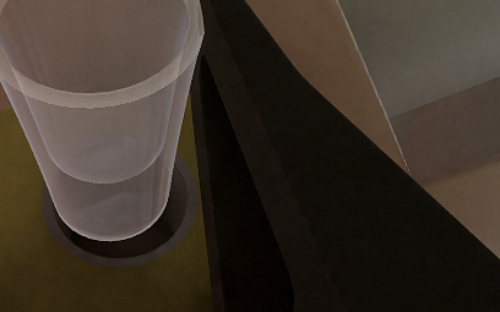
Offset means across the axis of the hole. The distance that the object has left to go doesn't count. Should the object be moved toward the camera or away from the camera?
away from the camera

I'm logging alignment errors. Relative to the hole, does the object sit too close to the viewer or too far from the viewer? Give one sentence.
It sits too close to the viewer.

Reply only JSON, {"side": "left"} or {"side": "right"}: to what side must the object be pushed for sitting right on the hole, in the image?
{"side": "right"}
